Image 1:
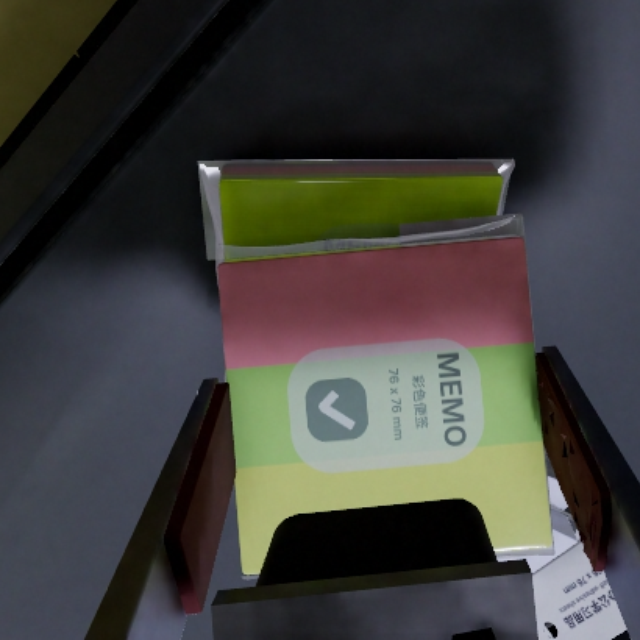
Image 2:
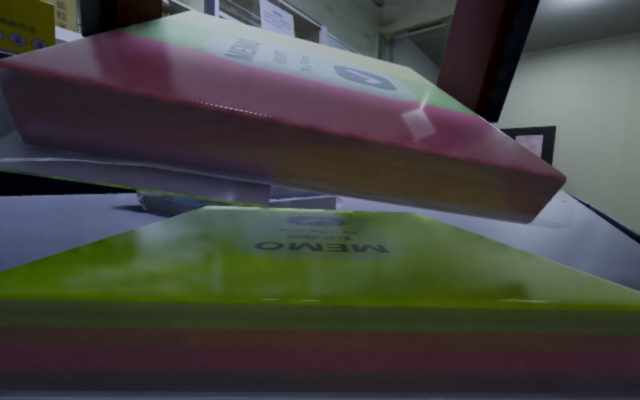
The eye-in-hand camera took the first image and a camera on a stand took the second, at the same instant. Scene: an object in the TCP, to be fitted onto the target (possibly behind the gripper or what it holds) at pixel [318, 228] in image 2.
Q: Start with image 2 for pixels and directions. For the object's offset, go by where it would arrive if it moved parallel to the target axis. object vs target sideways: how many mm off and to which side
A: 4 mm, left
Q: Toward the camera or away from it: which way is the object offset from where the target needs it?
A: Away
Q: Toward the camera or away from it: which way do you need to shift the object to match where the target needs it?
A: Toward
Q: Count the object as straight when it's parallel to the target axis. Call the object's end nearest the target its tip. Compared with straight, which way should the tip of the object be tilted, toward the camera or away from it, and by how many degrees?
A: Toward the camera, 30°
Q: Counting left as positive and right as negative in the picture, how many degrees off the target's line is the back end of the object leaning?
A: -11°
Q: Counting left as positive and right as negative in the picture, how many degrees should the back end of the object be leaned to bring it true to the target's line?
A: 11°
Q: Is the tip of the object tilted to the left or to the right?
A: The tip is tilted to the left.
